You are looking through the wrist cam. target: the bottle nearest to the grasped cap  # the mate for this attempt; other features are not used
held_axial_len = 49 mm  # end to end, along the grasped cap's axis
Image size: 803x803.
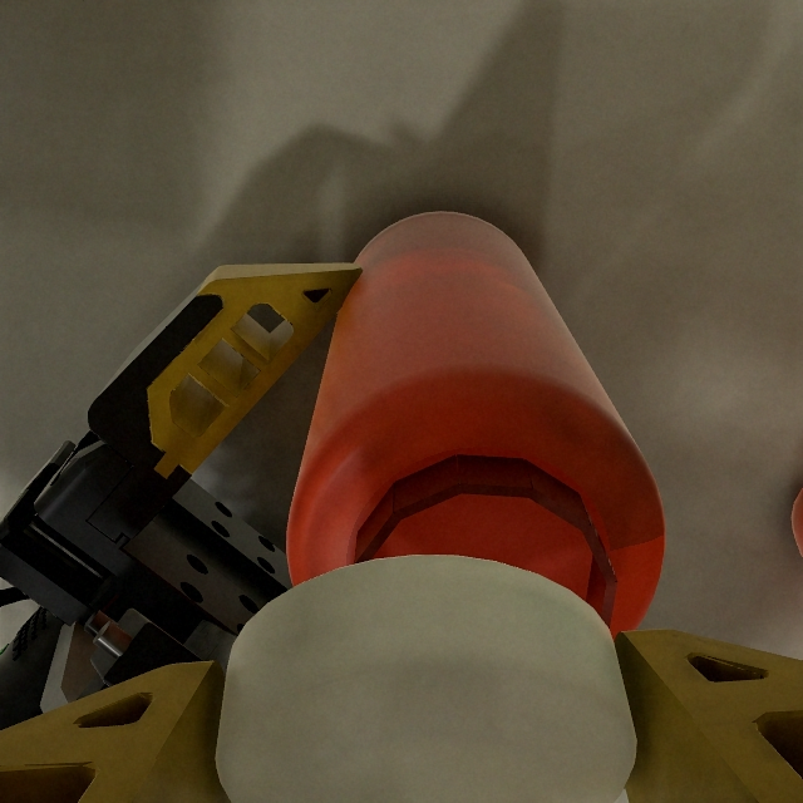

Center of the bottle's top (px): (482,602)
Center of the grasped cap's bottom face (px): (422,670)
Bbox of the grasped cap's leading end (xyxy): [229, 546, 614, 766]
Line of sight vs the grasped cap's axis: 57 degrees
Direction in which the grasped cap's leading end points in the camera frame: [-0.02, -0.66, 0.75]
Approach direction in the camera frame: [0.01, -0.35, 0.94]
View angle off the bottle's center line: 33 degrees
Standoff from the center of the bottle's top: 22 mm
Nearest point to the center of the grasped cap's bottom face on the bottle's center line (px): (497,714)
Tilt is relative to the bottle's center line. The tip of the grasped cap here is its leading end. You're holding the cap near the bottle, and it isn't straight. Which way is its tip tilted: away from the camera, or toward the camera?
toward
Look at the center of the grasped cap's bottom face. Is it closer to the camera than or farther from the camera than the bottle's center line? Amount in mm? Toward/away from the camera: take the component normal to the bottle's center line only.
Closer, 6 mm
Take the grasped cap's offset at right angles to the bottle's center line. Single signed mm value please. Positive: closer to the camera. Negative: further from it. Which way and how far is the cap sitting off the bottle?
6
